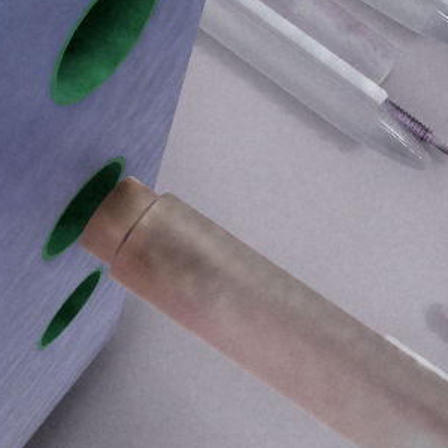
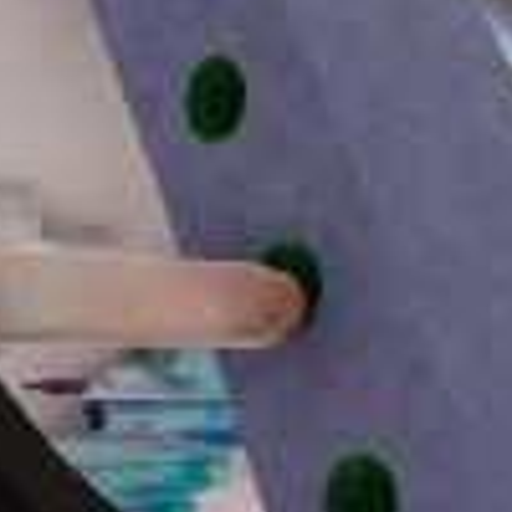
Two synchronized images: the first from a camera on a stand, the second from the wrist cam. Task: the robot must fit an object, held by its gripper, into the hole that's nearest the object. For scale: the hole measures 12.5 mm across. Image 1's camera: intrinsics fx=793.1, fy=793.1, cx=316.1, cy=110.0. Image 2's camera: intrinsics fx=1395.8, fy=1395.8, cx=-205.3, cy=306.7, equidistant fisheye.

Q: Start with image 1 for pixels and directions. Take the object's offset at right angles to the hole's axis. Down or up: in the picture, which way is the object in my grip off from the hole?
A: up
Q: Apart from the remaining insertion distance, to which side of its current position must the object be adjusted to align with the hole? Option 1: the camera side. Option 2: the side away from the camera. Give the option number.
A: 2
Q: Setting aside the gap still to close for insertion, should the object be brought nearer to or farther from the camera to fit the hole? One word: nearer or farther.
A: farther
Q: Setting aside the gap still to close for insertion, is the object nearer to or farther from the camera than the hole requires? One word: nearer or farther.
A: nearer
